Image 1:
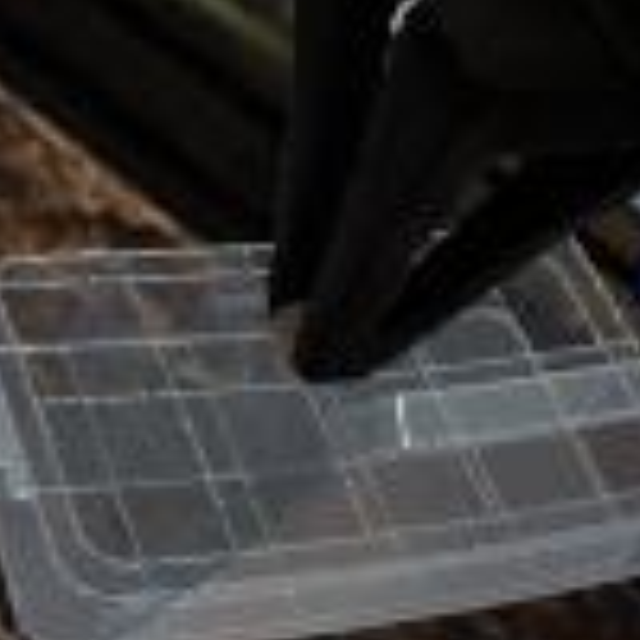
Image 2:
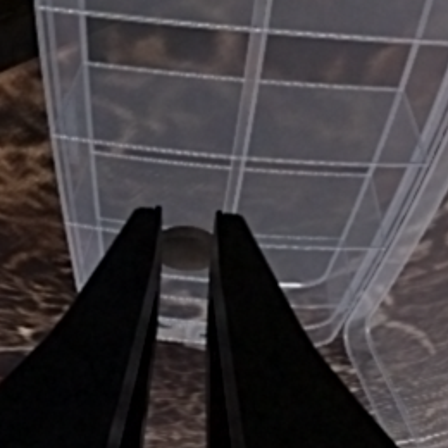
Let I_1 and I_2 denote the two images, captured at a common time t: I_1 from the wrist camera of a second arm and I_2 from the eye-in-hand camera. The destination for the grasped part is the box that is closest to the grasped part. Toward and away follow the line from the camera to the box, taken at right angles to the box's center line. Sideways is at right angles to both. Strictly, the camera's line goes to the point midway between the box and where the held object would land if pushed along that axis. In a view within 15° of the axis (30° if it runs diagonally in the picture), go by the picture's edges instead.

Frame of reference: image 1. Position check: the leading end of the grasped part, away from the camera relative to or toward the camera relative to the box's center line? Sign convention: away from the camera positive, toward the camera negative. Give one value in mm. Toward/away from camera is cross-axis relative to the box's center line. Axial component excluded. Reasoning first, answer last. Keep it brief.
Image 1: leading end at [297, 343], box at [330, 308]
Image 2: leading end at [187, 238], box at [146, 196]
Let g be the gap along the axis, d the offset away from image 1's camera, and s the offset to the right in image 1
s ≈ -1.7 mm
In image 1 it looks -6.8 mm out along the axis: 0.83 g + 0.56 d = -6.8
In image 2 it looks 6.7 mm out along the axis: 0.79 g - 0.4 d - 0.46 s = 6.7
Solving: g = 0.8 mm, d = -13.3 mm
Answer: -13.3
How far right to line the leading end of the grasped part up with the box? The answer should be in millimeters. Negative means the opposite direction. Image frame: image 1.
1.7
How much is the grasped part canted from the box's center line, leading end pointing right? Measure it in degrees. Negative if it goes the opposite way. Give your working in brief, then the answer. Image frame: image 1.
Leading end at [297, 343]
10 mm back along its center line: [328, 295]
If it were straight, that would be at [328, 294]
The difference has a component of 0.9 px right
At about 5.88 px/mm, that's 0.9 / 5.88 = 0.2 mm
Its tail end leans asin(0.2 / 10) = 1° that way, so its leading end points left
Answer: -1
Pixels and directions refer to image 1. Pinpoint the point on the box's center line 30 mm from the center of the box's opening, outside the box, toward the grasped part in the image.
[419, 156]
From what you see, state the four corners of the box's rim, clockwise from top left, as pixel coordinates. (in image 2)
[55, 137], [241, 159], [226, 242], [68, 222]
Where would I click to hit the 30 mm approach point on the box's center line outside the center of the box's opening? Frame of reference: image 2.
[115, 351]
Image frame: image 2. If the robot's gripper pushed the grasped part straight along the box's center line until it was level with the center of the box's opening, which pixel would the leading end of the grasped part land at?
[187, 235]
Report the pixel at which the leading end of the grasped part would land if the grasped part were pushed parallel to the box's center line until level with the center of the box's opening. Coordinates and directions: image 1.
[295, 347]
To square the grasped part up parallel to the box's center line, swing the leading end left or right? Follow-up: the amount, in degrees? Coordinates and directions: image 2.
Right, 2°
